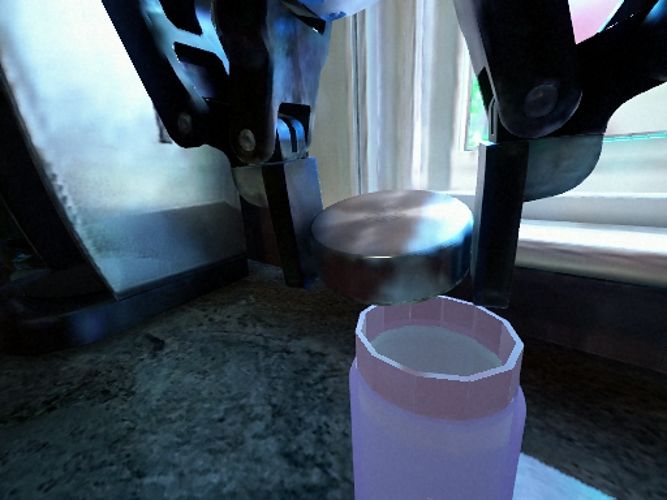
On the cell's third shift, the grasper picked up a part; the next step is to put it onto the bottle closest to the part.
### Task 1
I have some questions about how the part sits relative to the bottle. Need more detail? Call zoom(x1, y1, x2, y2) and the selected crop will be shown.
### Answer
zoom(230, 140, 560, 470)
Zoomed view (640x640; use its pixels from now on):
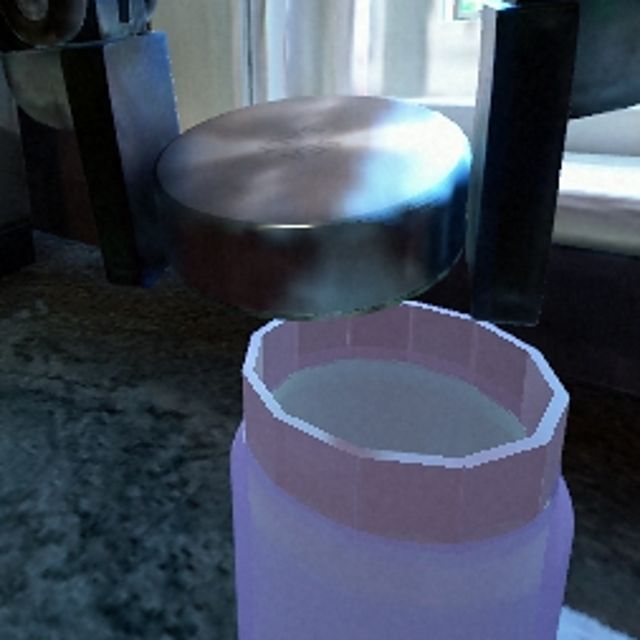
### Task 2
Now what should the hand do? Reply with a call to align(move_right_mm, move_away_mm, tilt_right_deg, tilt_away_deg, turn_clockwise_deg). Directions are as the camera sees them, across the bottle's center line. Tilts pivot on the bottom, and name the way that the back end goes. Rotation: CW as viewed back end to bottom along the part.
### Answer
align(11.9, -16.2, 3, 14, 0)
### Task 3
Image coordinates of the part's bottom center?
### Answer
(307, 227)
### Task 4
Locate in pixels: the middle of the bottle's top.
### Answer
(391, 360)
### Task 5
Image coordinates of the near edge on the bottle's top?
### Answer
(405, 464)
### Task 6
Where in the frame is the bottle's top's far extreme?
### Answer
(383, 298)
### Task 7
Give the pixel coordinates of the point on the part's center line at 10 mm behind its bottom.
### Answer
(302, 169)
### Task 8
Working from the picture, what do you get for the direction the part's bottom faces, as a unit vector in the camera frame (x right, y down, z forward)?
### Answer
[0.16, 0.86, 0.49]
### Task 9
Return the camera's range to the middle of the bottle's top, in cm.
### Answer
7.9 cm
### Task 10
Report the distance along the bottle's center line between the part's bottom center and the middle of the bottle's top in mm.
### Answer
12.7 mm
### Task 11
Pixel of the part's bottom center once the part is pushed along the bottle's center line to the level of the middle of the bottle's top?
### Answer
(307, 301)
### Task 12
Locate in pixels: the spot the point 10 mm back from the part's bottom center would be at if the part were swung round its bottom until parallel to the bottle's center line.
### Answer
(306, 164)
